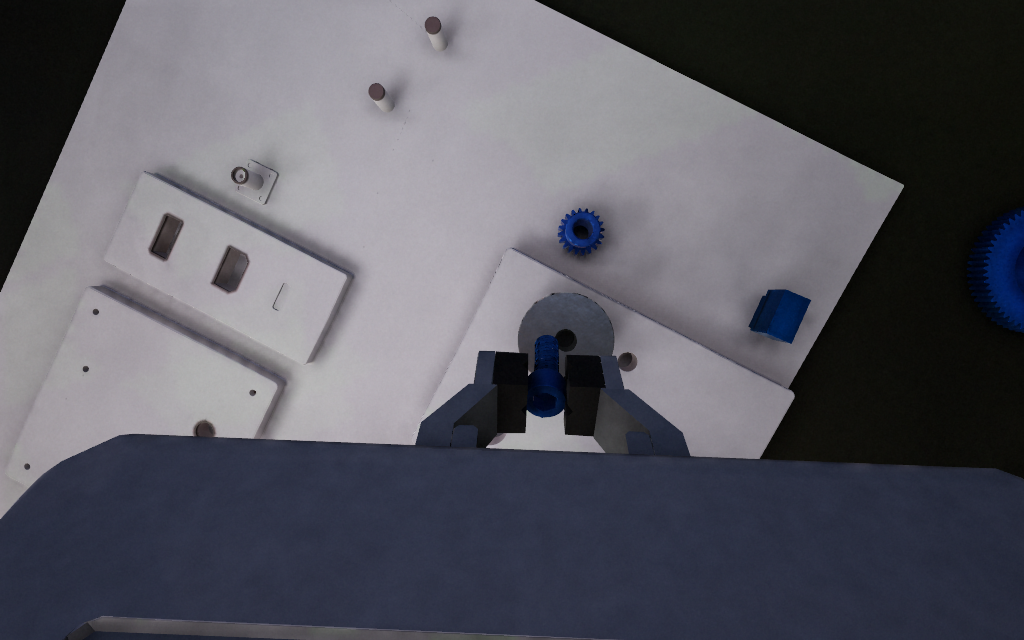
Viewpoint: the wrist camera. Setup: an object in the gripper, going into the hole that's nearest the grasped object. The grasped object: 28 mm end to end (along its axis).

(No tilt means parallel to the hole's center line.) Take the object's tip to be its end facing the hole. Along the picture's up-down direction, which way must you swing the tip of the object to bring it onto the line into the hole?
Downward
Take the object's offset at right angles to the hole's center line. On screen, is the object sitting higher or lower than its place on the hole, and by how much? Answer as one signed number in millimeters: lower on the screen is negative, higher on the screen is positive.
+2 mm
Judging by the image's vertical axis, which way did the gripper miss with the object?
Up
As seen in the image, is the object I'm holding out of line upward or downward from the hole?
upward
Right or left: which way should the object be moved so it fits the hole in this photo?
right
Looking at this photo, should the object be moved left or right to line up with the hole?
It should be moved right.
